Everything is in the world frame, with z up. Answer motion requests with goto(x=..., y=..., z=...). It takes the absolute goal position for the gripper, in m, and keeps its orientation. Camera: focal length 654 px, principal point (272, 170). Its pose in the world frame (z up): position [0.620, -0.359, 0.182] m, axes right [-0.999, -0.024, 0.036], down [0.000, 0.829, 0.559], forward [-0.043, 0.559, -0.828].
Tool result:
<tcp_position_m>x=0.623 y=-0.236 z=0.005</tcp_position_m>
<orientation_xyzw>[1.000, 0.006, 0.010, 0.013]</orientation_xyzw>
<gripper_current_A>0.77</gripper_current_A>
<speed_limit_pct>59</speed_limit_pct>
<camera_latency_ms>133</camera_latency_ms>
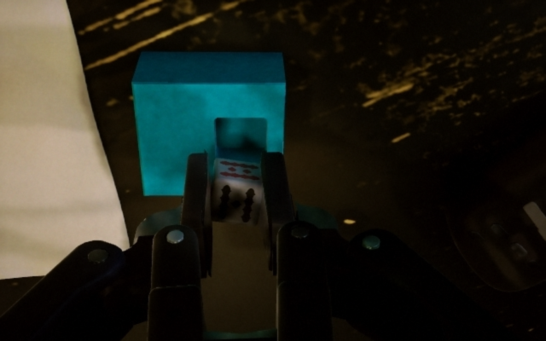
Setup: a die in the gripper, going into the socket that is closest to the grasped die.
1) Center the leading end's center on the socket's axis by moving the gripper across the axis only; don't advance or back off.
goto(x=0.621, y=-0.245, z=0.005)
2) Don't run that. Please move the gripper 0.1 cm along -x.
goto(x=0.622, y=-0.236, z=0.005)
